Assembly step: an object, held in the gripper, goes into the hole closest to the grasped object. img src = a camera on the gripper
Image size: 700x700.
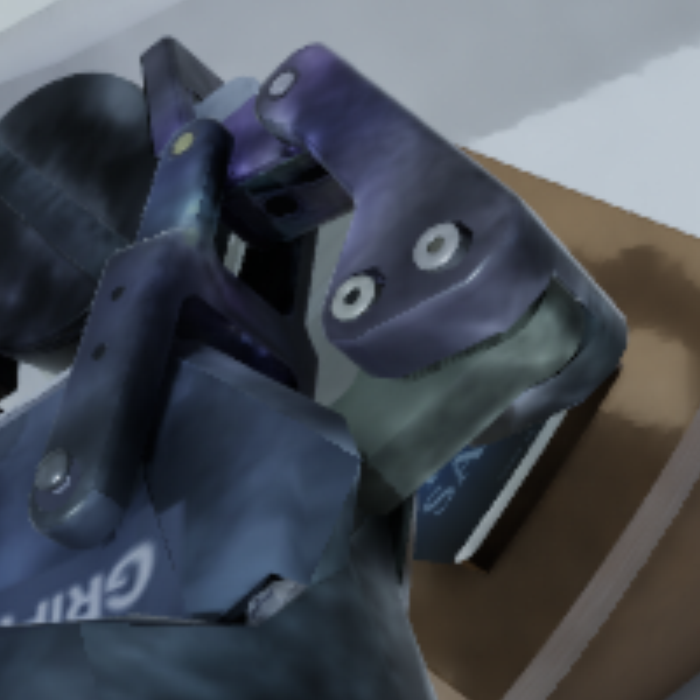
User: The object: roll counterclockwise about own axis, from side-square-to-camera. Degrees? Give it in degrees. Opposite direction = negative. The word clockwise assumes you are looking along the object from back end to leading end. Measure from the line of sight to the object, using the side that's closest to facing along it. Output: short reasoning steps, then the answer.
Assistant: Across its leading end, its midline runs from [374, 504] to [505, 302]
Square to the camera, that would run from [382, 509] to [497, 298]
So it's rolled about 5° clockwise
So: -5
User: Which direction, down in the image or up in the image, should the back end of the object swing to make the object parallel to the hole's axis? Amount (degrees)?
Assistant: 3 degrees up
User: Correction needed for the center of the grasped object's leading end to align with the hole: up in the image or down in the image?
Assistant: down
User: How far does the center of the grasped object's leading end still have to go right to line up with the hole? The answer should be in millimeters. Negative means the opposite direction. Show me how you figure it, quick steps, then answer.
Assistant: Leading end at [441, 404], hole at [460, 413]
Gap along the axis ≈ 5.8 mm
Pushed straight in, it lands at [448, 409]
Its miss has a component of 11.2 px left
Scale that way ≈ 3.23 px/mm
Offset = 11.2 / 3.23 = 3.5 mm
So: 3.5
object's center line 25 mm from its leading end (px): [406, 387]
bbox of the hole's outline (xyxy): [305, 265, 628, 579]
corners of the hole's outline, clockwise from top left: [435, 265], [628, 359], [483, 579], [305, 453]
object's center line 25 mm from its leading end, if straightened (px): [410, 381]
